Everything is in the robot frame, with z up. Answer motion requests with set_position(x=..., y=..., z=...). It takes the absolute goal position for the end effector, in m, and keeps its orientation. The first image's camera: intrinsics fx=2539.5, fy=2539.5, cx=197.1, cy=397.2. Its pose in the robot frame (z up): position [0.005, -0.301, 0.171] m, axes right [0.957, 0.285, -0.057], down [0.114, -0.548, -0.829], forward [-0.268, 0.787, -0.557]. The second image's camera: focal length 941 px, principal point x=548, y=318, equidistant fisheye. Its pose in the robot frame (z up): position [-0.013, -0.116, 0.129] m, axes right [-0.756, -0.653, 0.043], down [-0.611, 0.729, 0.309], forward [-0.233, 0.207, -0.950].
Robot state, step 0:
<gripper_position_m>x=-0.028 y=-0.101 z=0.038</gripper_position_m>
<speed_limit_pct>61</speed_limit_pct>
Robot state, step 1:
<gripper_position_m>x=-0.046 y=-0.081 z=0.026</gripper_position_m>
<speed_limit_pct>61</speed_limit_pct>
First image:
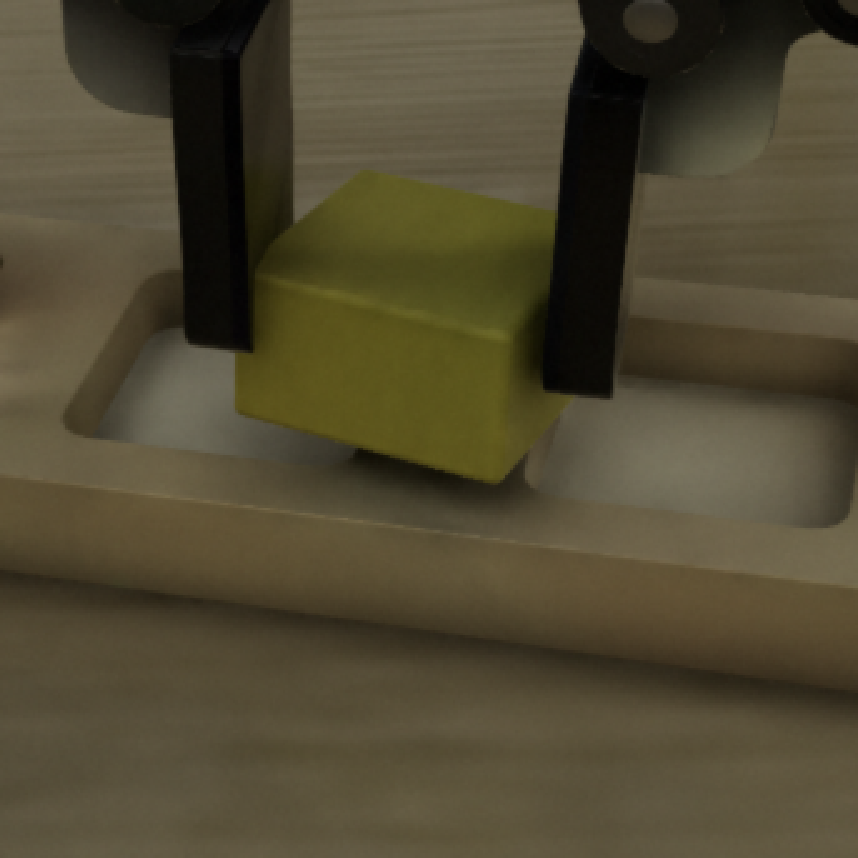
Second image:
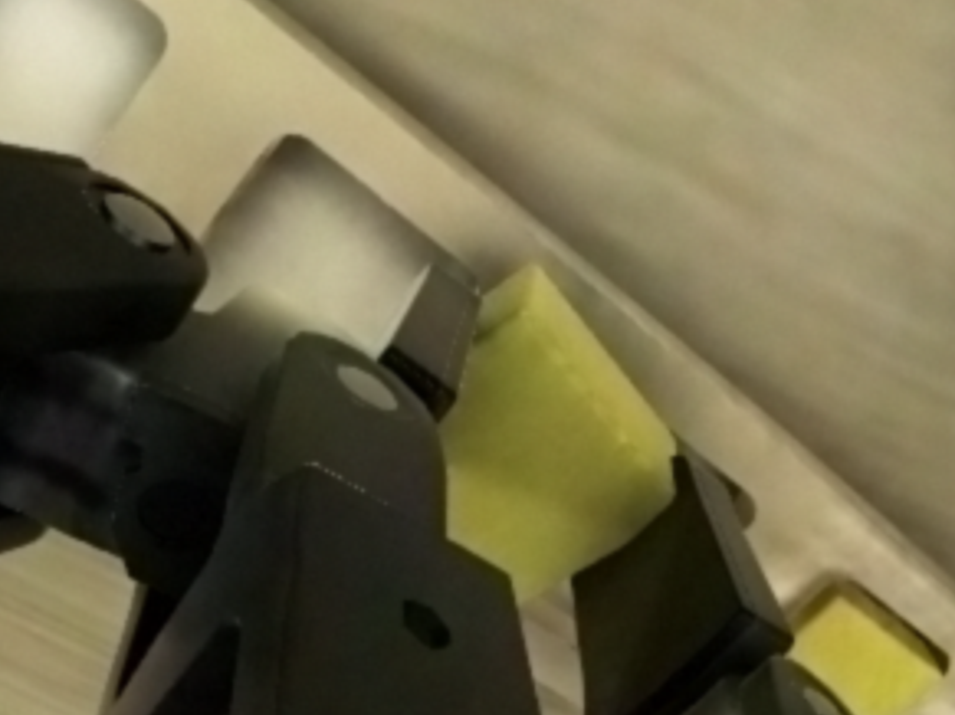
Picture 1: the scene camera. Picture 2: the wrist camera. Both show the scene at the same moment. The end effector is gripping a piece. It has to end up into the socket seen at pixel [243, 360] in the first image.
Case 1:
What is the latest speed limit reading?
61%
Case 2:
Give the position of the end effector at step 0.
x=-0.028 y=-0.101 z=0.038
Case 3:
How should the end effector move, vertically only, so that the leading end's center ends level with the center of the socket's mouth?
set_position(x=-0.046, y=-0.081, z=0.022)
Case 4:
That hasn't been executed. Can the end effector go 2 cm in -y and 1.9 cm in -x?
set_position(x=-0.065, y=-0.101, z=0.026)
